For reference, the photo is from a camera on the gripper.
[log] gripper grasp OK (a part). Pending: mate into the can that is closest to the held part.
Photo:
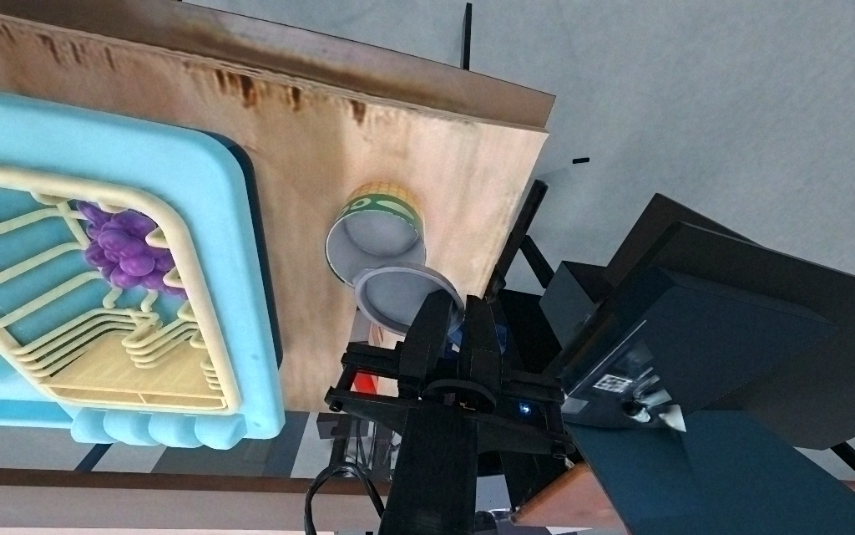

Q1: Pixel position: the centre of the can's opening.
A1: (376, 255)
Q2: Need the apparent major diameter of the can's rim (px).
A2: 98 px
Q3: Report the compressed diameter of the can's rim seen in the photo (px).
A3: 80 px
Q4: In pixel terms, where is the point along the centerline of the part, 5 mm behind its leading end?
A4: (410, 303)
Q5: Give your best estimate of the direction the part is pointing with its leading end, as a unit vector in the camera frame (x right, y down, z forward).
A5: [0.19, -0.70, 0.69]
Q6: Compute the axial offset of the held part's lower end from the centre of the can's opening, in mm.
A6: 29.1 mm
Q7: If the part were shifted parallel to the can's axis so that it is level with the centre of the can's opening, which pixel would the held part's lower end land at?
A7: (412, 268)
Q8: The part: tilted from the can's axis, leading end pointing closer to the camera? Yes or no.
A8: yes
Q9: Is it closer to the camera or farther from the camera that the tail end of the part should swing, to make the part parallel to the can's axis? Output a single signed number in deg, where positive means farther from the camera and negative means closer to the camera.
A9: -12
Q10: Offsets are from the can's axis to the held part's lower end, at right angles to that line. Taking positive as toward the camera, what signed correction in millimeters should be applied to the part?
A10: +7.4 mm
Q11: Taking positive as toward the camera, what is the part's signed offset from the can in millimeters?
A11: -7.4 mm
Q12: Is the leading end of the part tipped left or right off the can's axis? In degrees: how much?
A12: right, 11°
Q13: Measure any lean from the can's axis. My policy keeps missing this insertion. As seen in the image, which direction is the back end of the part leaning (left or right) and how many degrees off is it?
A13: Left, 11 degrees
